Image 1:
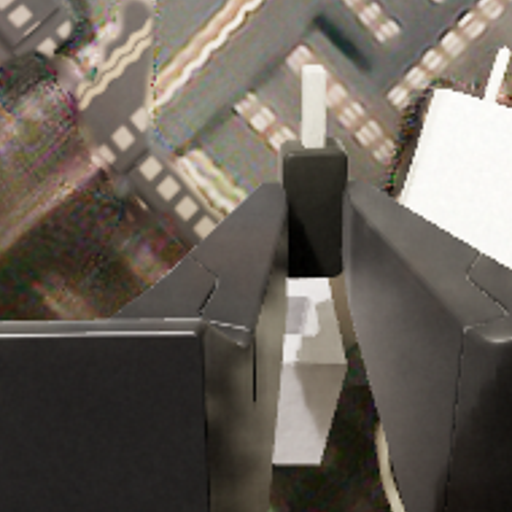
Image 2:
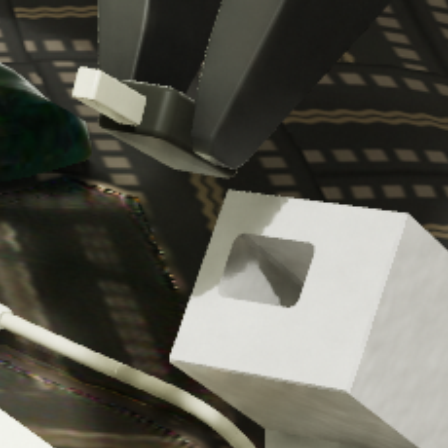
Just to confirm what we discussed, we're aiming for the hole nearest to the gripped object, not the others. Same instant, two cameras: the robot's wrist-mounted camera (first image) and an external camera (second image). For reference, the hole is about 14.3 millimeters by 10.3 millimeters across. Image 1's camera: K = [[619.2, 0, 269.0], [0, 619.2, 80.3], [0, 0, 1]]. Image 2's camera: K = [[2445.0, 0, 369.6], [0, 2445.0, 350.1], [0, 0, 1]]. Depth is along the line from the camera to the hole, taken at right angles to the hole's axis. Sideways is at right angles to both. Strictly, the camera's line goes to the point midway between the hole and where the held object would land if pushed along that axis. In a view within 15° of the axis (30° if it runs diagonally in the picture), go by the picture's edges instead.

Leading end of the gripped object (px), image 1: (310, 269)
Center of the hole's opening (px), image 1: (282, 314)
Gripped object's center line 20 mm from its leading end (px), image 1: (312, 165)
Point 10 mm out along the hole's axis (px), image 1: (290, 277)
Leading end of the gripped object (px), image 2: (211, 151)
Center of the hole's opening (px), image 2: (266, 269)
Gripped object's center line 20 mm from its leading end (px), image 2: (146, 114)
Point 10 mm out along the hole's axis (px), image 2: (232, 242)
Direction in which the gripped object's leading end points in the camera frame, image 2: [0.37, 0.17, 0.91]
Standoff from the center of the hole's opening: 20.7 mm
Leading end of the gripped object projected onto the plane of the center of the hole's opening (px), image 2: (280, 211)
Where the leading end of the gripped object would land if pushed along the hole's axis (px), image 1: (292, 351)
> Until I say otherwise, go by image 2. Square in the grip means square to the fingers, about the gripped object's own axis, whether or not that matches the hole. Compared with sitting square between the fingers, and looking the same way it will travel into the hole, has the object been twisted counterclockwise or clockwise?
counterclockwise
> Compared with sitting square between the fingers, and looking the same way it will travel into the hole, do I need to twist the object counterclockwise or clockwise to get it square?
clockwise
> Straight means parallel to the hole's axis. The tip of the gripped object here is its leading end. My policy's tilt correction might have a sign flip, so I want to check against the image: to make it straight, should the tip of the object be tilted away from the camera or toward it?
The tip should be tilted toward the camera.
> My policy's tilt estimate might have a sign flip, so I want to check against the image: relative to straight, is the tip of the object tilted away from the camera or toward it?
The tip is tilted away from the camera.
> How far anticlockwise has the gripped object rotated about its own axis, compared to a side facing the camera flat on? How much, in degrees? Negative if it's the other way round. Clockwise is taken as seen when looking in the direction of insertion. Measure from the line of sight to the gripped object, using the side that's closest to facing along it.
18
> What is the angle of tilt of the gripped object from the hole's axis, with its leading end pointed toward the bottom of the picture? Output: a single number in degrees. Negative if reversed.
-5
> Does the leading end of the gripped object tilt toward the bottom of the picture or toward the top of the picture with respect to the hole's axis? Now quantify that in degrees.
5 deg up
